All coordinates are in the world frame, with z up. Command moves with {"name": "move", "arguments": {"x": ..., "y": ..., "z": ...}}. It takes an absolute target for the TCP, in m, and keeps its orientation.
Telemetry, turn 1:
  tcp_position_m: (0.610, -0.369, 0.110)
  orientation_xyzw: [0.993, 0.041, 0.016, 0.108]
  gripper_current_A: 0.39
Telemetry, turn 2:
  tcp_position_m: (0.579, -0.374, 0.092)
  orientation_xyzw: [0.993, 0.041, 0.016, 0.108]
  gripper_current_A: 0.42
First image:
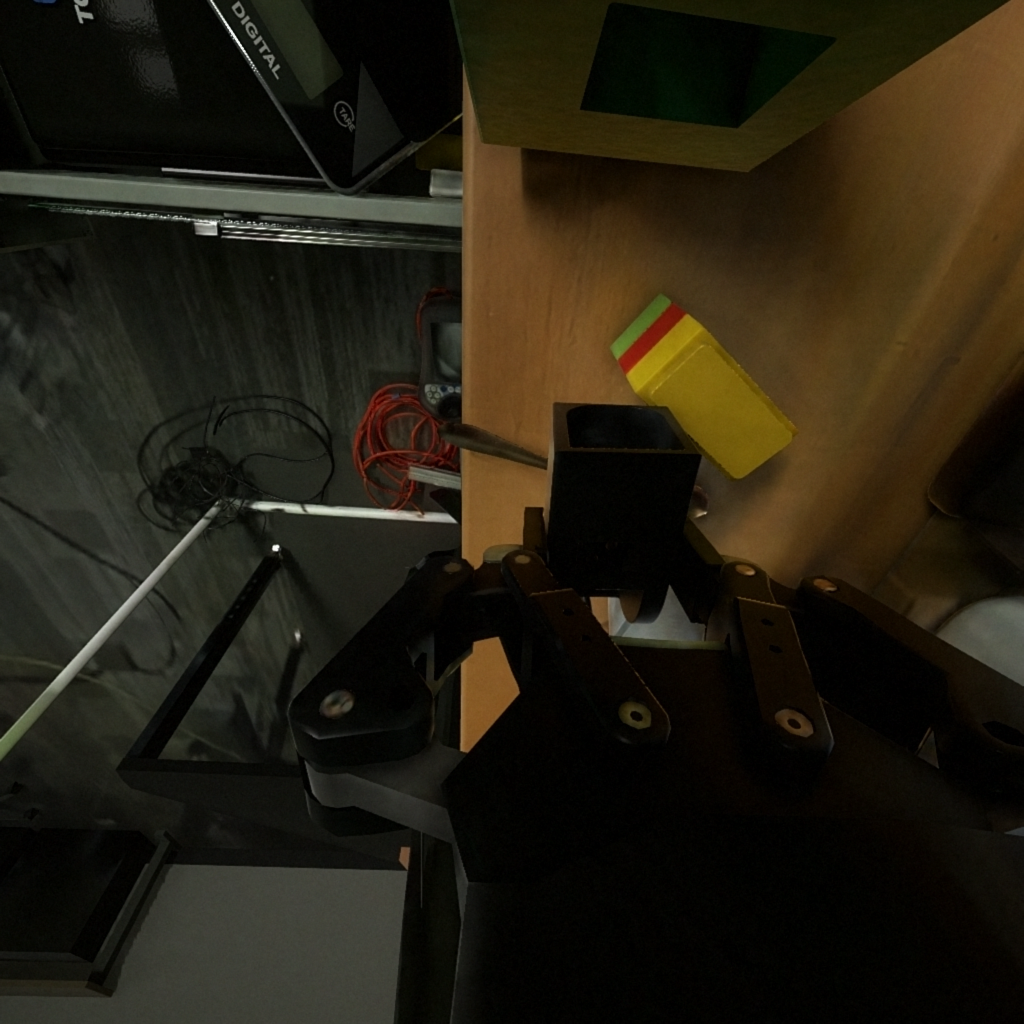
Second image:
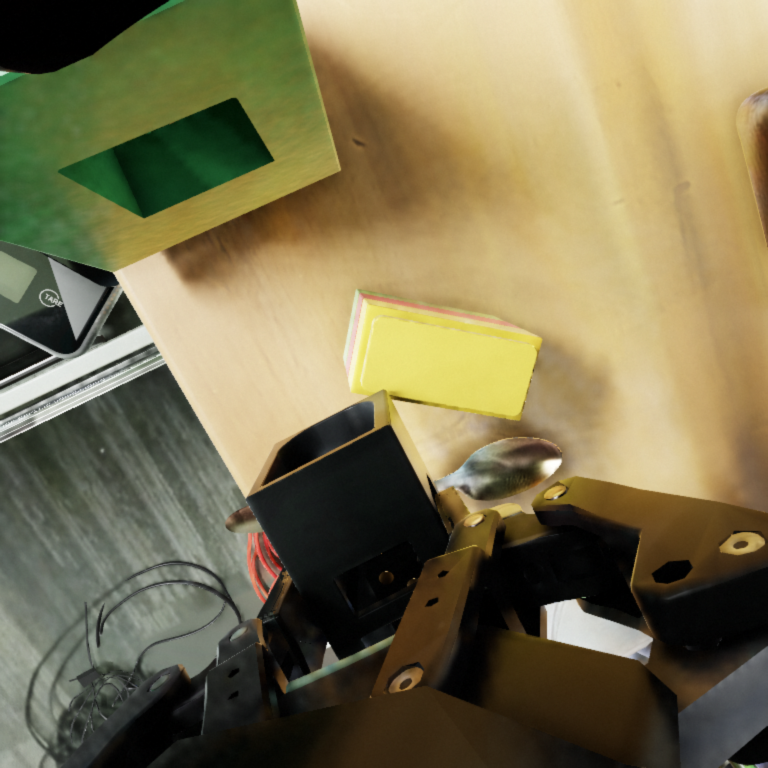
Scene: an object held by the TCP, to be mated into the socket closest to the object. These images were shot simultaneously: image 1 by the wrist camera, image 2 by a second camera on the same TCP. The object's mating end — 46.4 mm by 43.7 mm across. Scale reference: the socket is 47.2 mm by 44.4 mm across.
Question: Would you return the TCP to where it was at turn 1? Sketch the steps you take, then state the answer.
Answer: Now at (0.579, -0.374, 0.092)
Move by (0.031, 0.005, 0.018)
x: 0.579 + 0.031 = 0.610
y: -0.374 + 0.005 = -0.369
z: 0.092 + 0.018 = 0.110
So: {"name": "move", "arguments": {"x": 0.610, "y": -0.369, "z": 0.110}}
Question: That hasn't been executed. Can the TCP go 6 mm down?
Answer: {"name": "move", "arguments": {"x": 0.579, "y": -0.374, "z": 0.086}}
